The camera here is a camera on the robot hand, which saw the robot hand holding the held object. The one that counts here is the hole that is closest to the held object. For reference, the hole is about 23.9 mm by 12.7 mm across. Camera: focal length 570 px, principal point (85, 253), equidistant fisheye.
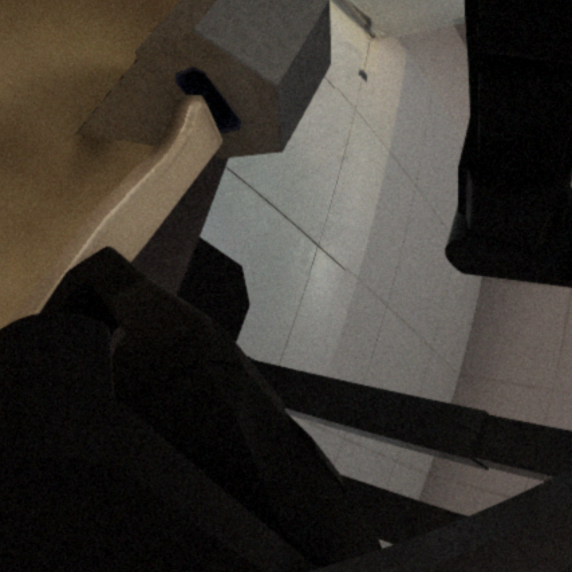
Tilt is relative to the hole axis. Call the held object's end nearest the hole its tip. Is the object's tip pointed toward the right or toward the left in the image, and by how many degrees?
Toward the right, 4°
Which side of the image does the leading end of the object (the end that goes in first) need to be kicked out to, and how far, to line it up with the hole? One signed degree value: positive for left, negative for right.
4°
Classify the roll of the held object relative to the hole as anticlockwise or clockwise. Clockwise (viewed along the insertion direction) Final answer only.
clockwise
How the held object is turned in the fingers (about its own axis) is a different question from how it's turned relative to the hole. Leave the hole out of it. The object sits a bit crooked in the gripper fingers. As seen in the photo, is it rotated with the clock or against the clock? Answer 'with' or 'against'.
with
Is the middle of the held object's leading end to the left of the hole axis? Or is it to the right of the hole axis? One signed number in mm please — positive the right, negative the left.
2
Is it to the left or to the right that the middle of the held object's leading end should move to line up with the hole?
left
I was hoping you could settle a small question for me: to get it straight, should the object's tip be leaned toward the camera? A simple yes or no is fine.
No
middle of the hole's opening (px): (208, 101)
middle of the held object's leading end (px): (205, 116)
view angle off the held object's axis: 57 degrees
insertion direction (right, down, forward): [0.56, -0.77, 0.30]
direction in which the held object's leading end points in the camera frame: [0.62, -0.75, 0.26]
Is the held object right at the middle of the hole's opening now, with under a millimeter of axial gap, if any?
no
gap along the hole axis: 5 mm
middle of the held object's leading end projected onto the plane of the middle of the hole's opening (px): (213, 105)
